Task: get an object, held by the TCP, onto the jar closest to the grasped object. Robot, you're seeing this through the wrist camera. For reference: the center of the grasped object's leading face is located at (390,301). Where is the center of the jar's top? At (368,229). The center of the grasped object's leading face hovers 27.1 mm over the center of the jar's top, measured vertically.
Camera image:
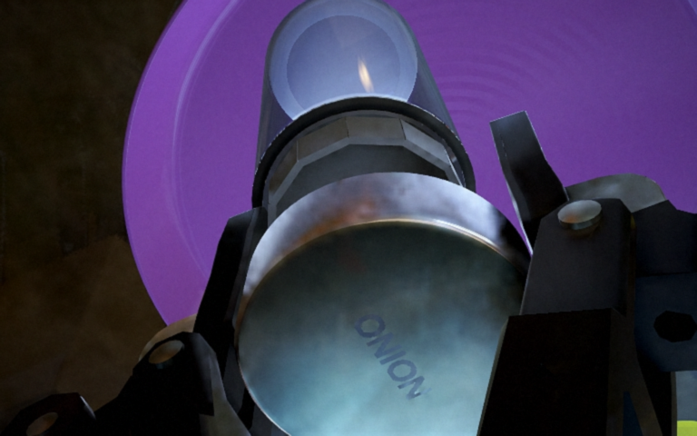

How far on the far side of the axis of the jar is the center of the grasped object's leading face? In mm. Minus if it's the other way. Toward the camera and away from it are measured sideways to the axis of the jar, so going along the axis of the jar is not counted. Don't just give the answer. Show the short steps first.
Leading end at (390,301), jar at (368,229)
Gap along the axis ≈ 27.1 mm
Pushed straight on, it lands at (374,212)
Its miss has a component of 16.1 px toward the camera
Scale that way ≈ 4.79 px/mm
Offset = 16.1 / 4.79 = 3.4 mm
Final answer: -3.4
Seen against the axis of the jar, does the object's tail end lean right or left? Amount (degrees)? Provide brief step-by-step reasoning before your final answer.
Leading end at (390,301)
10 mm back along its center line: (391,343)
If it were straight, that would be at (397,343)
The difference has a component of 5.7 px left
At about 7.2 px/mm, that's 5.7 / 7.2 = 0.8 mm
Its tail end leans asin(0.8 / 10) = 5° that way, so its leading end points right
Final answer: Left, 5 degrees
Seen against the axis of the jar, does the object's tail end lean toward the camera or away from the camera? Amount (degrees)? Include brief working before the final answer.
If it were straight, the object would be seen about 36° from end-on
It's seen about 36° from end-on
Its tail end leans 36 - 36 = 0°
Final answer: 0 degrees
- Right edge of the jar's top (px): (470,212)
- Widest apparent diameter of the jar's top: 205 px
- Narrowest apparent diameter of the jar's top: 176 px
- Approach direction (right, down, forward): [-0.06, -0.50, 0.87]
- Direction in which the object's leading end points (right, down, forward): [0.02, -0.49, 0.87]
